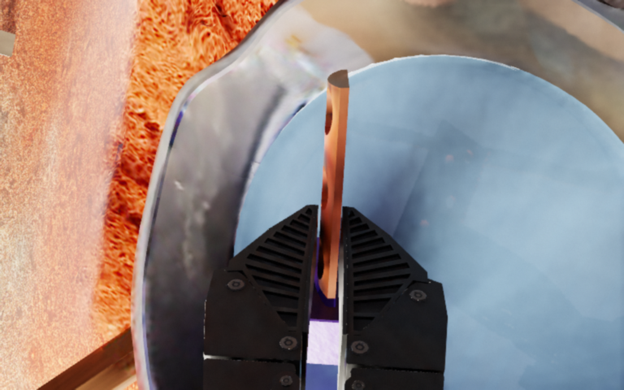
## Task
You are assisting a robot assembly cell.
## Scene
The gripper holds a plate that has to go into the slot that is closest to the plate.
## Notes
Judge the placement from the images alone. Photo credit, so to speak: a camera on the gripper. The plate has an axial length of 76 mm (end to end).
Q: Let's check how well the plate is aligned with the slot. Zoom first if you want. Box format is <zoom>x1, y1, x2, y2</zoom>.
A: <zoom>160, 20, 510, 370</zoom>
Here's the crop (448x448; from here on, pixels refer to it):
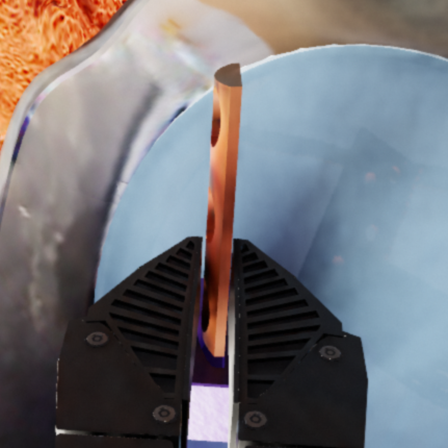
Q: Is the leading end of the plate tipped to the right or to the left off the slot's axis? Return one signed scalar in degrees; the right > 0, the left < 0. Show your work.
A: Leading end at (212, 325)
50 mm back along its center line: (220, 167)
If it were straight, that would be at (222, 179)
The difference has a component of 2.4 px to the left
At about 3.69 px/mm, that's 2.4 / 3.69 = 0.7 mm
Its tail end leans asin(0.7 / 50) = 1° that way, so its leading end points to the right
So: 1
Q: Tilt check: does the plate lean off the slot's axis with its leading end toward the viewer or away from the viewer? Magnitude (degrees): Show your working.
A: If it were straight, the plate would be seen about 50° from end-on
It's seen about 60° from end-on
Its tail end leans 60 - 50 = 10° away from the viewer, so its leading end points toward the viewer
So: 10° toward
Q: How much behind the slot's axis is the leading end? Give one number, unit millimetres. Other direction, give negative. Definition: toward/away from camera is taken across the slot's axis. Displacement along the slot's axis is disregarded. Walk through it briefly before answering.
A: Leading end at (212, 325), slot at (211, 325)
Gap along the axis ≈ 2.2 mm
Pushed straight in, it lands at (212, 331)
Its miss has a component of 5.2 px toward the viewer
Scale that way ≈ 2.12 px/mm
Offset = 5.2 / 2.12 = 2.5 mm
So: -2.5
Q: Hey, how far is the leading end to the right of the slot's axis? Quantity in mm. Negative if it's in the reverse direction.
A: 0.4
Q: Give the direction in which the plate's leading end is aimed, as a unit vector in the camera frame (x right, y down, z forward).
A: [-0.03, 0.93, 0.36]
